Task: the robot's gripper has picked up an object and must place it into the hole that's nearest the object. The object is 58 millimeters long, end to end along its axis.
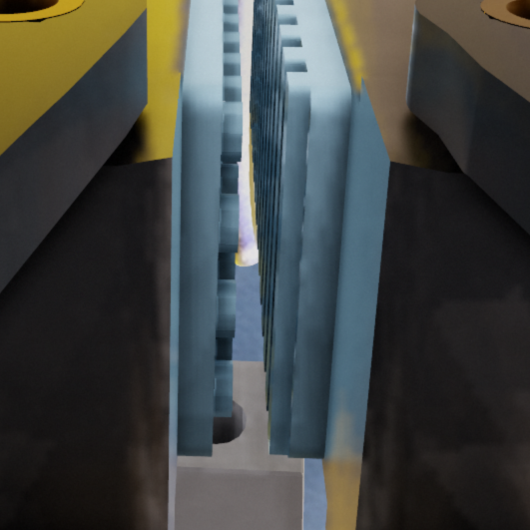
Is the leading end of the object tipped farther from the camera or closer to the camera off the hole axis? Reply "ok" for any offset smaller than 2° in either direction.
closer
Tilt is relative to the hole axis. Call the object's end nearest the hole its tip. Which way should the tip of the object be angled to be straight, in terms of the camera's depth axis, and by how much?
Away from the camera, 12°
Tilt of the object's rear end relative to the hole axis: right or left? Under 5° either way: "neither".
neither
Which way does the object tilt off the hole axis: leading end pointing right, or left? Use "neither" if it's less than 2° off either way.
neither
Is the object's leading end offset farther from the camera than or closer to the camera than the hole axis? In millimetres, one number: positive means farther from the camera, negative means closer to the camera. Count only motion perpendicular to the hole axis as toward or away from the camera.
4
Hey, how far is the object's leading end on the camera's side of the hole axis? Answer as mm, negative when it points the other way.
-4
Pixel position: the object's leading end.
(246, 262)
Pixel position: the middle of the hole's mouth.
(211, 420)
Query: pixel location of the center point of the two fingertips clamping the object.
(242, 1)
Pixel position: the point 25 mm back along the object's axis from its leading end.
(243, 38)
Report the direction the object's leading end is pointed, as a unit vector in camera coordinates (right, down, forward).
[0.04, 0.90, 0.42]
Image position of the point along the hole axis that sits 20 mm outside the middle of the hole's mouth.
(204, 289)
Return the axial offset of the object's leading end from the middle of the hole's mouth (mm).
20 mm
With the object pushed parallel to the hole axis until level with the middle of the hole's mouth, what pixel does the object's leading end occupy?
(249, 394)
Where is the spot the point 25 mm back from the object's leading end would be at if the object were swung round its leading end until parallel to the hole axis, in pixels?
(240, 59)
